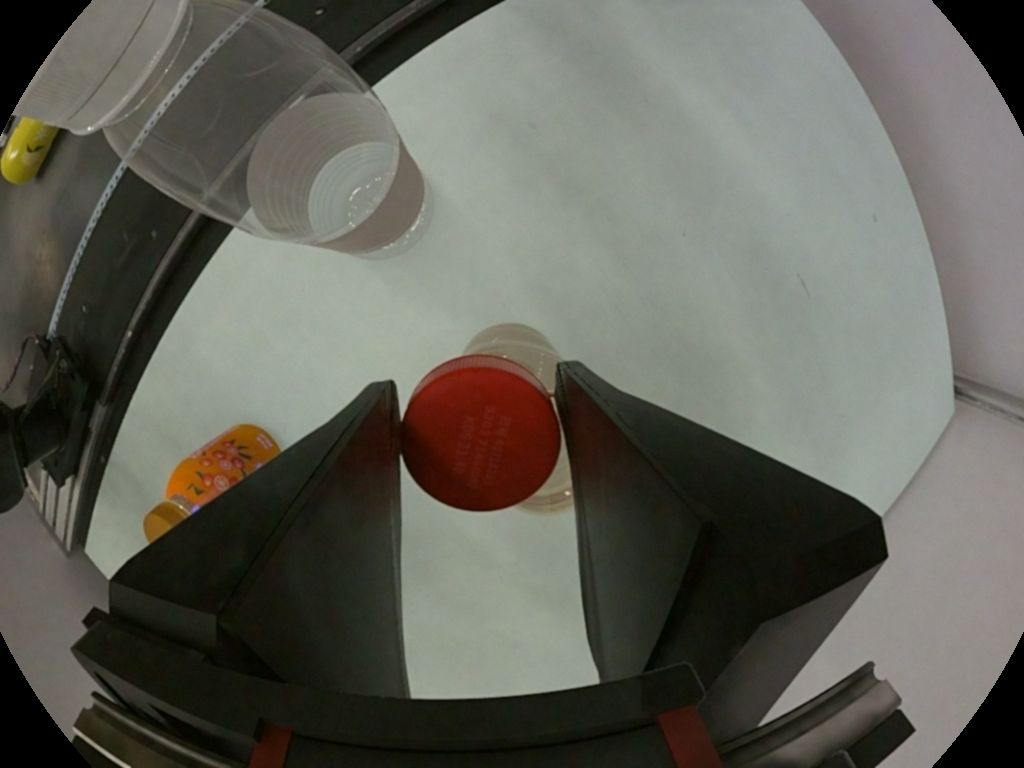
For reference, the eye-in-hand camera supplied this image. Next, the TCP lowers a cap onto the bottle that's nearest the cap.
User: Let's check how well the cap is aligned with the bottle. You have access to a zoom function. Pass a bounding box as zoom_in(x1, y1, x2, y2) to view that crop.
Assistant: zoom_in(280, 150, 730, 600)
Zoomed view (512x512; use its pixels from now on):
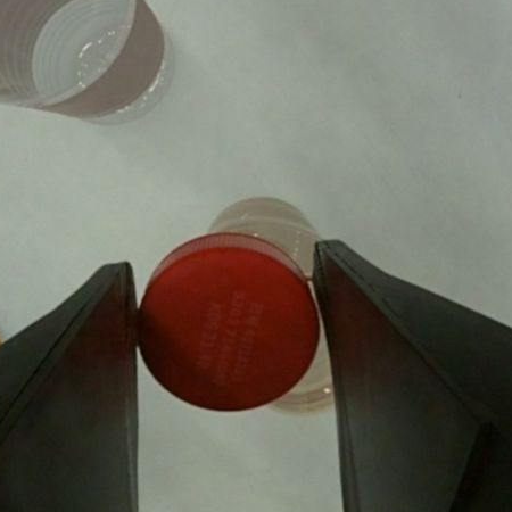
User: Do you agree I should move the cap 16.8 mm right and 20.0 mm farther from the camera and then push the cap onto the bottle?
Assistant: Not yet. Swing the cap's back end 3.3° closer to the camera, pivoting on its leading end. Then make that move, and slide it straight on.
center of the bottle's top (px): [307, 363]
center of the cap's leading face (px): [228, 316]
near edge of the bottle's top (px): [297, 303]
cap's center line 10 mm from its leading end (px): [227, 335]
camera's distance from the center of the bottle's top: 11.8 cm
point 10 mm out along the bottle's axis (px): [314, 382]
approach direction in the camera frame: [-0.07, -0.26, 0.96]
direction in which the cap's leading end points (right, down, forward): [-0.07, -0.32, 0.95]
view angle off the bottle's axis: 29.5°
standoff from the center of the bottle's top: 6.2 mm
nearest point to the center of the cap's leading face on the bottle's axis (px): [311, 374]
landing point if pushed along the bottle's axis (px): [228, 306]
